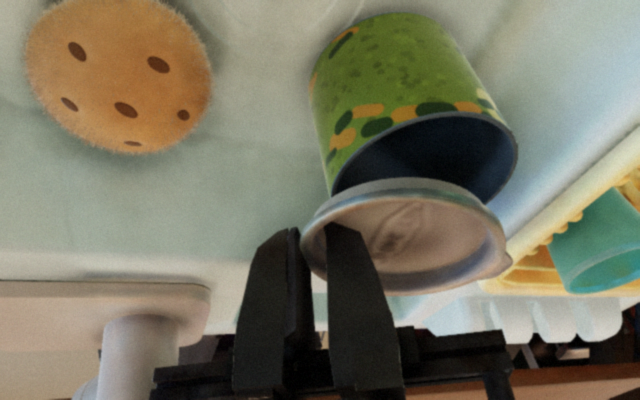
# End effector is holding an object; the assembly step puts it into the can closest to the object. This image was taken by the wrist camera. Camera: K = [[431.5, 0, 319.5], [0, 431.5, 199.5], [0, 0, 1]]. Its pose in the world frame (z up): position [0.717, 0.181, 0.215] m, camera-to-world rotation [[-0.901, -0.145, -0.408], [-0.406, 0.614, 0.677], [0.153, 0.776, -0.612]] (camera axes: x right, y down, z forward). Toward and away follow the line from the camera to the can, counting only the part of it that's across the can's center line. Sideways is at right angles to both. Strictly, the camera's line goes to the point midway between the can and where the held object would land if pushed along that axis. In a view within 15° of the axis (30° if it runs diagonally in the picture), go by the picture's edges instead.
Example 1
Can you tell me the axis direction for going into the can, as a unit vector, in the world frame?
[0.00, 0.00, -1.00]

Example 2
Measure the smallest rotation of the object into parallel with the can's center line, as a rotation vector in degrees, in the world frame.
[7, -9, 0]

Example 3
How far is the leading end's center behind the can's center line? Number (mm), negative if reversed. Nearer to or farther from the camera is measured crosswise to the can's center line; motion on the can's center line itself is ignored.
5.6

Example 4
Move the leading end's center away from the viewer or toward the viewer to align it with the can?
Toward

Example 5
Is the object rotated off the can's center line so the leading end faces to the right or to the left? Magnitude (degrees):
Right, 11 degrees

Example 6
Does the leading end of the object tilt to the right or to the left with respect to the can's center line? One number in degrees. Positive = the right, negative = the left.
11
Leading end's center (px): [399, 231]
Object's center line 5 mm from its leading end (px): [400, 244]
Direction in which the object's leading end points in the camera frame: [0.04, -0.81, 0.59]
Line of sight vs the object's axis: 58 degrees
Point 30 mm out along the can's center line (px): [454, 263]
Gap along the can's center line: 10.4 mm
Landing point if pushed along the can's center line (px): [391, 207]
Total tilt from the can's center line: 11 degrees
